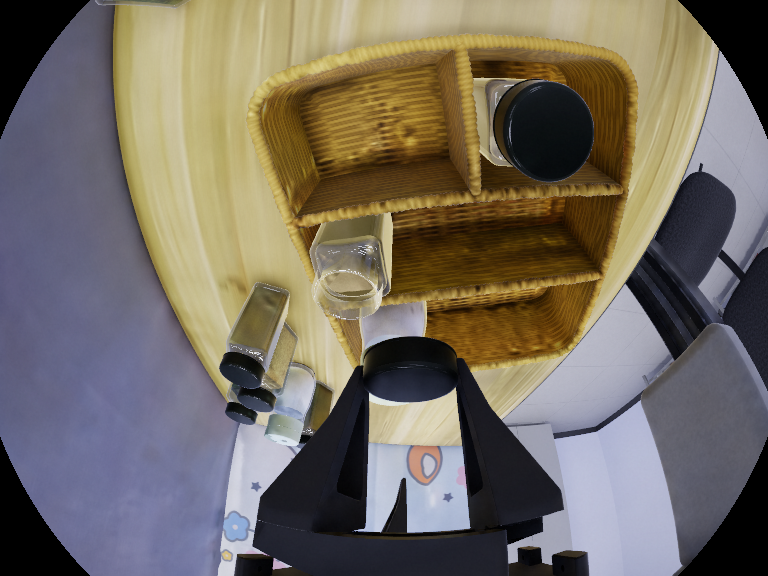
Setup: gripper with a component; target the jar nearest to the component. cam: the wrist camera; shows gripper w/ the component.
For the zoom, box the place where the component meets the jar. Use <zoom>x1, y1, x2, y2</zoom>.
<zoom>190, 110, 530, 450</zoom>
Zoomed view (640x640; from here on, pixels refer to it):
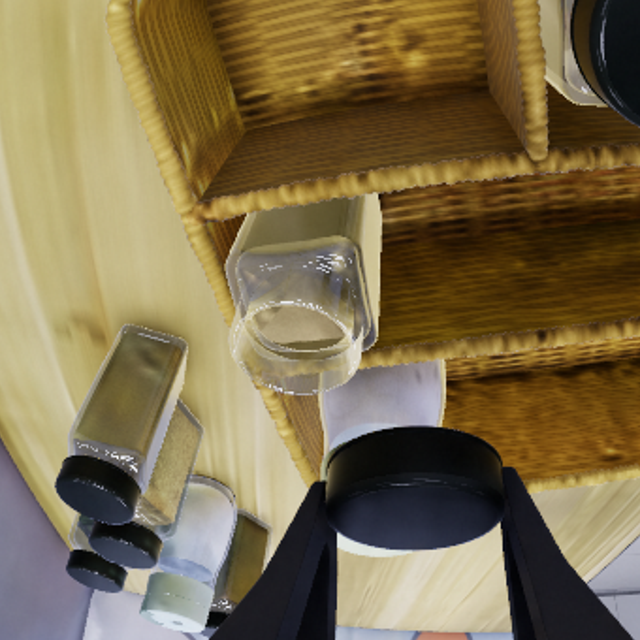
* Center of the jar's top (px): (293, 352)
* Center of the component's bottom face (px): (414, 472)
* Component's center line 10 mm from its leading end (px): (415, 509)
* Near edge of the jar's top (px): (292, 297)
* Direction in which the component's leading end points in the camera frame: [0.03, -0.73, 0.68]
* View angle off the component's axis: 62 degrees
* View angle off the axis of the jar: 44 degrees
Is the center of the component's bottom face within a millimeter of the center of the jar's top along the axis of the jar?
No
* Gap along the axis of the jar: 32.3 mm
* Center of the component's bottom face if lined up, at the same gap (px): (275, 445)
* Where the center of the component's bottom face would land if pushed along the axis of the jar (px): (411, 379)
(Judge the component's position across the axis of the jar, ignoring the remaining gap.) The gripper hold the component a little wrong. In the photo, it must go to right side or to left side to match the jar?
Left side
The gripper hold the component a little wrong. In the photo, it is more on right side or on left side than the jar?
Right side
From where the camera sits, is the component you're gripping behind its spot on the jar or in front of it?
Behind
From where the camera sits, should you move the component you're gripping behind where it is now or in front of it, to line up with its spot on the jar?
In front
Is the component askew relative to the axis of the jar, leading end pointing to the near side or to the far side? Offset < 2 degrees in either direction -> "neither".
Near side
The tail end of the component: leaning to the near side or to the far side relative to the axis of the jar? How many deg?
6 degrees to the far side
